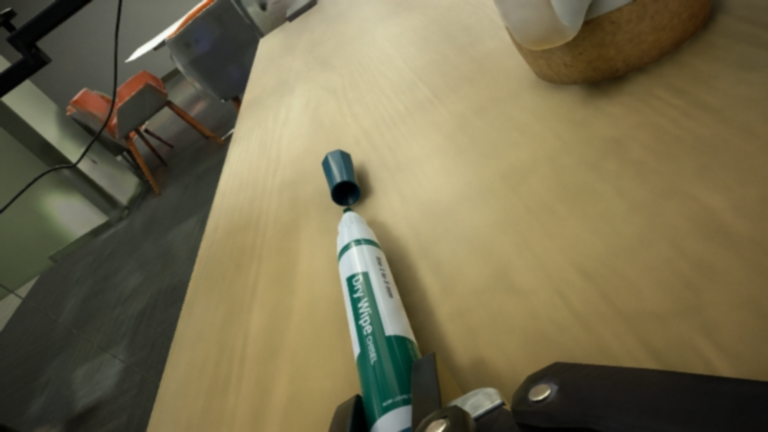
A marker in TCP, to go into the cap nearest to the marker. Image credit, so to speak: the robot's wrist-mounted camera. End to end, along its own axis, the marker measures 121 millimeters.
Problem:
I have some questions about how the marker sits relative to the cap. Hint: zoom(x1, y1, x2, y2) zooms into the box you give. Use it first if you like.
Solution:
zoom(300, 160, 400, 260)
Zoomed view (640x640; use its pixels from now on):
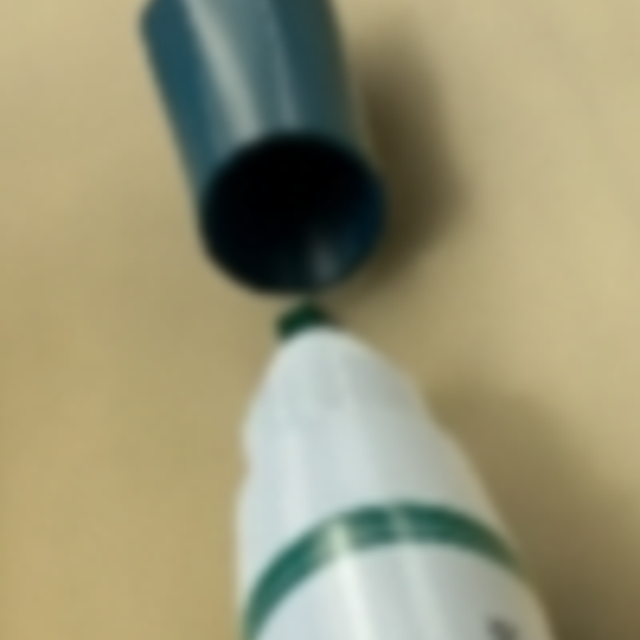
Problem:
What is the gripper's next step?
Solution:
It's lined up and straight, so push it straight in.
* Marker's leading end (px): [312, 324]
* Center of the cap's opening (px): [292, 214]
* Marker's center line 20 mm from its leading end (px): [353, 477]
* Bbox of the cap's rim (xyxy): [207, 138, 376, 289]
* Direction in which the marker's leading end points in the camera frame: [-0.20, -0.50, 0.84]
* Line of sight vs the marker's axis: 31 deg
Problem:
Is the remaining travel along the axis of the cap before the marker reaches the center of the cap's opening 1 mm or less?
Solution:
No
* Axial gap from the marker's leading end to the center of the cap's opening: 19 mm
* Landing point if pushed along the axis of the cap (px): [278, 196]
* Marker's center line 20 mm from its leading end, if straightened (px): [353, 479]
